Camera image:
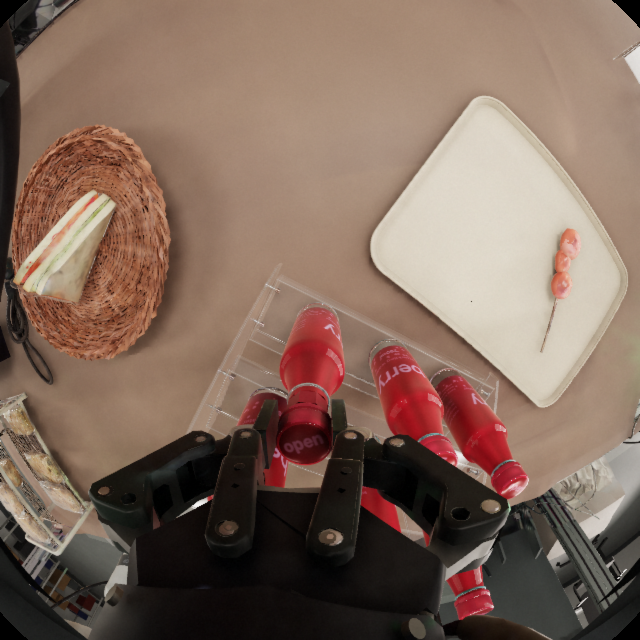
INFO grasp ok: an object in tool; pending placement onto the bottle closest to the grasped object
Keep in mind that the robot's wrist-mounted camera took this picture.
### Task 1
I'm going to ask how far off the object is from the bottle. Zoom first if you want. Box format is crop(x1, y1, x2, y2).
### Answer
crop(280, 370, 380, 470)
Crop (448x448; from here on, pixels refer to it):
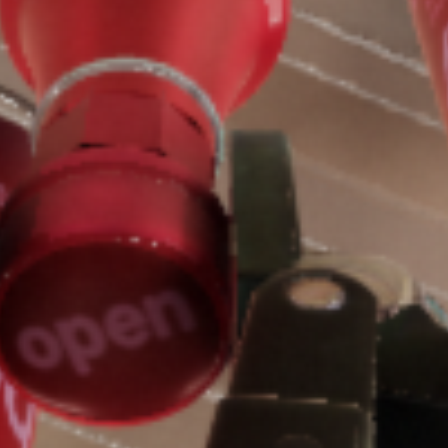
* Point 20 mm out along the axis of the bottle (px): (105, 323)
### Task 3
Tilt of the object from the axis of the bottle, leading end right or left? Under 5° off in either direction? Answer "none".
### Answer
none
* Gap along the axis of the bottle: 5.7 mm
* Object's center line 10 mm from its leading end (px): (110, 298)
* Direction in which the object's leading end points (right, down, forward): [0.00, -0.20, 0.98]
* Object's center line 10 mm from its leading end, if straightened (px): (108, 304)
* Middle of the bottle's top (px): (117, 222)
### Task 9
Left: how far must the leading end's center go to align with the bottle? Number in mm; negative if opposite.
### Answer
+0.2
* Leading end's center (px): (114, 253)
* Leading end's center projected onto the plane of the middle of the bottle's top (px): (117, 226)
